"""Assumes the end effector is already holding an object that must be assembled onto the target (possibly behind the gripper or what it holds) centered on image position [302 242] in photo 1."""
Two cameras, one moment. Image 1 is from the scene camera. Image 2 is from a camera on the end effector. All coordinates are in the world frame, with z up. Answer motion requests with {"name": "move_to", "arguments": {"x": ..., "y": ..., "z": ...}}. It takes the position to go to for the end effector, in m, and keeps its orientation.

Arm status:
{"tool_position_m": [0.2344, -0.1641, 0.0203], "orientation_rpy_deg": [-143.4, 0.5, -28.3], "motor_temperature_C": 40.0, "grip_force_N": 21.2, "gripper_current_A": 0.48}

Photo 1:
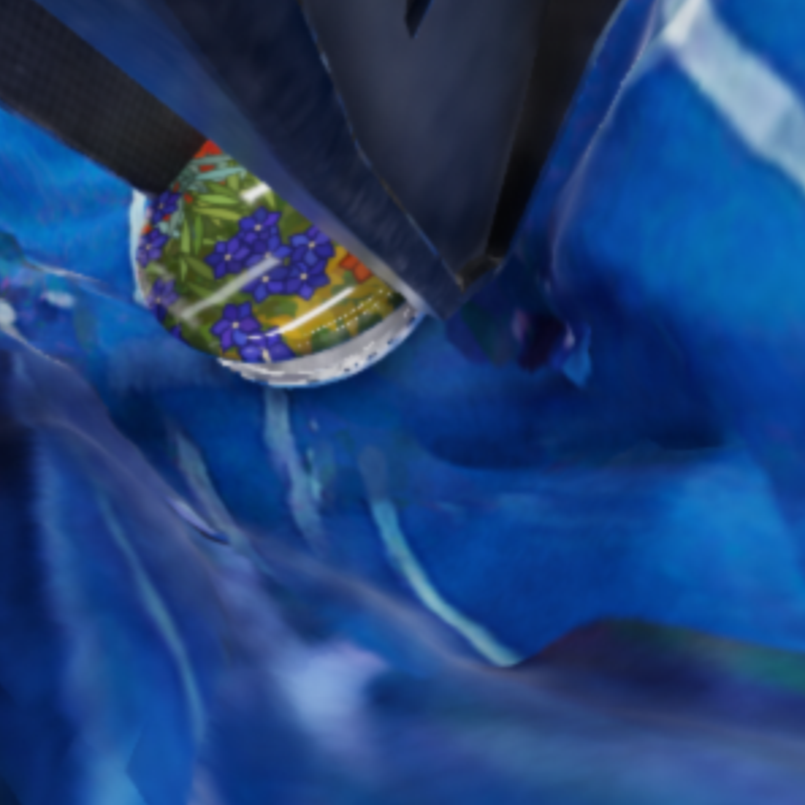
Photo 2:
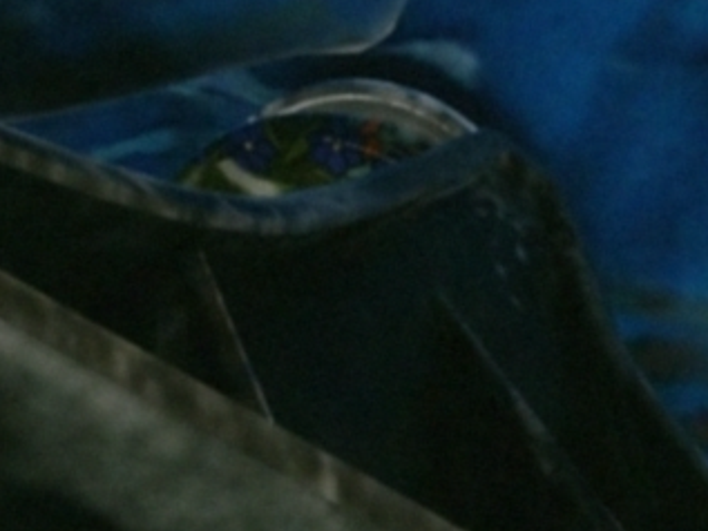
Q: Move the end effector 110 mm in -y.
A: {"name": "move_to", "arguments": {"x": 0.2344, "y": -0.2741, "z": 0.0203}}
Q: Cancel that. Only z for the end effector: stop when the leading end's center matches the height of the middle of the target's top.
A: {"name": "move_to", "arguments": {"x": 0.2344, "y": -0.1641, "z": 0.0138}}
